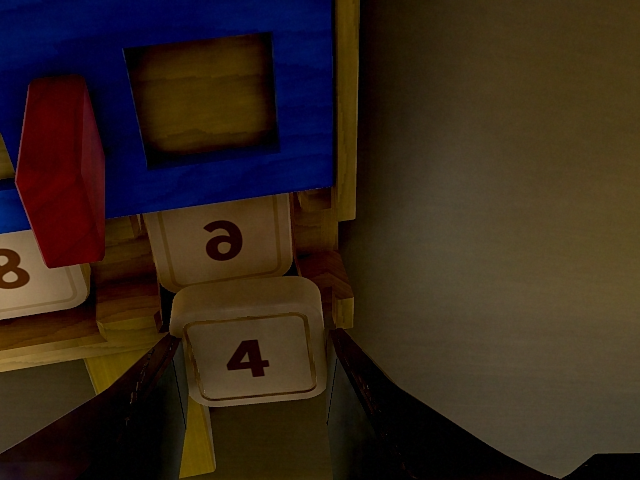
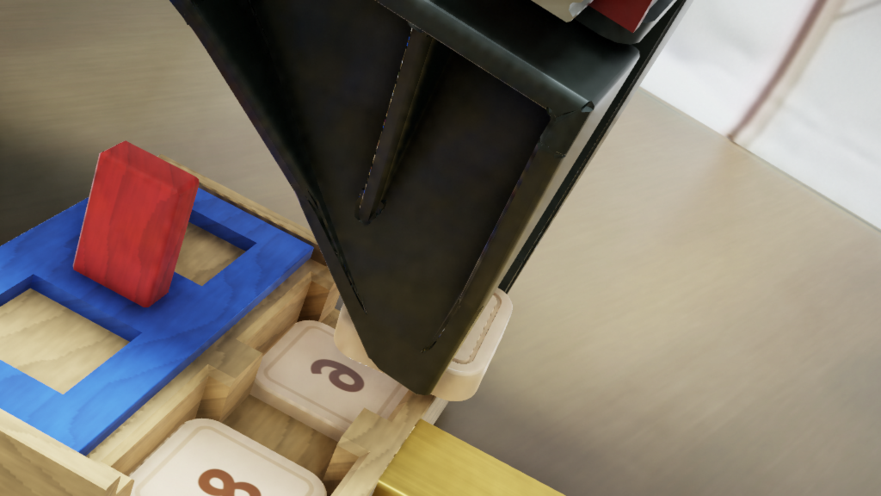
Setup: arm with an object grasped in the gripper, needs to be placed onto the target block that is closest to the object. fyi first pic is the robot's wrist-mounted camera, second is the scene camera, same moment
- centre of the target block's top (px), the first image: (222, 240)
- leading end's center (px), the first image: (252, 329)
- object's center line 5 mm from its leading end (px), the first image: (252, 349)
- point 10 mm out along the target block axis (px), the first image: (228, 275)
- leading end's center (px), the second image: (420, 335)
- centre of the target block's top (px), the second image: (337, 374)
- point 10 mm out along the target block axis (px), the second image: (353, 334)
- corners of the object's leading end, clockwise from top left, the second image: (379, 267), (508, 323), (466, 412), (323, 349)
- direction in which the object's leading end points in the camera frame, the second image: [-0.25, 0.77, 0.59]
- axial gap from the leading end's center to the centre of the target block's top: 15 mm
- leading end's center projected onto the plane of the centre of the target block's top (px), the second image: (395, 394)
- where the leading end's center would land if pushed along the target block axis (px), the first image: (243, 278)
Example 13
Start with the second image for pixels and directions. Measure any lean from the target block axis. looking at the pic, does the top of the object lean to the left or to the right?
left
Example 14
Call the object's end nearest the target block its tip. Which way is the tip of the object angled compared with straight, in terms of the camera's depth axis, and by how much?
Away from the camera, 8°
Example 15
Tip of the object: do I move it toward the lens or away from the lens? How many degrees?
Toward the lens, 8°
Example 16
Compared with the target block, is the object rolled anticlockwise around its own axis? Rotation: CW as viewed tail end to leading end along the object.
yes
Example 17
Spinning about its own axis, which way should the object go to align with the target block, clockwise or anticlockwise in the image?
It should go clockwise.
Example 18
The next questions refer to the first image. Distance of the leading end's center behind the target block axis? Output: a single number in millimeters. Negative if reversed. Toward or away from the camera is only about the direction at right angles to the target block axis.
+12
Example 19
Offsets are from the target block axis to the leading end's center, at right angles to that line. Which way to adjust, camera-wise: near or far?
Near.
